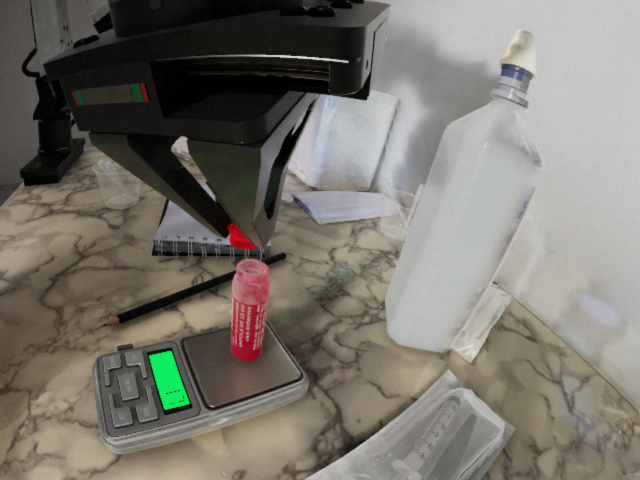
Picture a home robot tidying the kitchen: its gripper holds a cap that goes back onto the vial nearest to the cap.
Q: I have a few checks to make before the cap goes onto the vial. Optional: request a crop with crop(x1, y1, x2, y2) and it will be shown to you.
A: crop(190, 210, 290, 310)
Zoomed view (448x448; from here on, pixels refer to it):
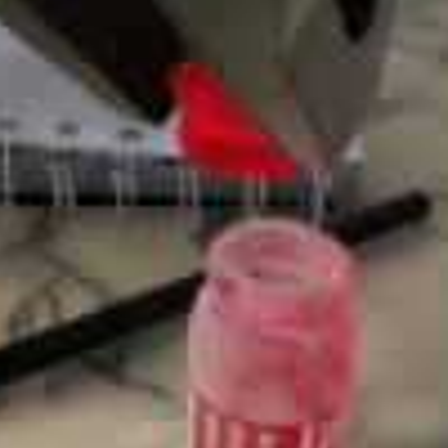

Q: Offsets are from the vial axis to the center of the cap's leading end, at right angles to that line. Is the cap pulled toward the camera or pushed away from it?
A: pushed

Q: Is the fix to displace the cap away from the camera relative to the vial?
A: No

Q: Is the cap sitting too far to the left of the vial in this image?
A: Yes

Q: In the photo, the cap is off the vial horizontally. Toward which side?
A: The left side

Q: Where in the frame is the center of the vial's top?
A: [282, 257]

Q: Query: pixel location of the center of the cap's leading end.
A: [249, 146]

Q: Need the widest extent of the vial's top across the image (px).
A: 146 px

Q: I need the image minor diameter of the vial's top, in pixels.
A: 85 px

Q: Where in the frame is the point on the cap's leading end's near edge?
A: [245, 177]

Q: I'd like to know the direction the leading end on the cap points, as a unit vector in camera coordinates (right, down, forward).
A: [-0.14, 0.92, 0.37]

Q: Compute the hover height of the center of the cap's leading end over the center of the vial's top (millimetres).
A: 7.2 mm

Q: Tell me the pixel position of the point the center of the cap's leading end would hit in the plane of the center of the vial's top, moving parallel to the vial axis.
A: [244, 201]

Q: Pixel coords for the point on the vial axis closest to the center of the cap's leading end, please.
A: [287, 200]
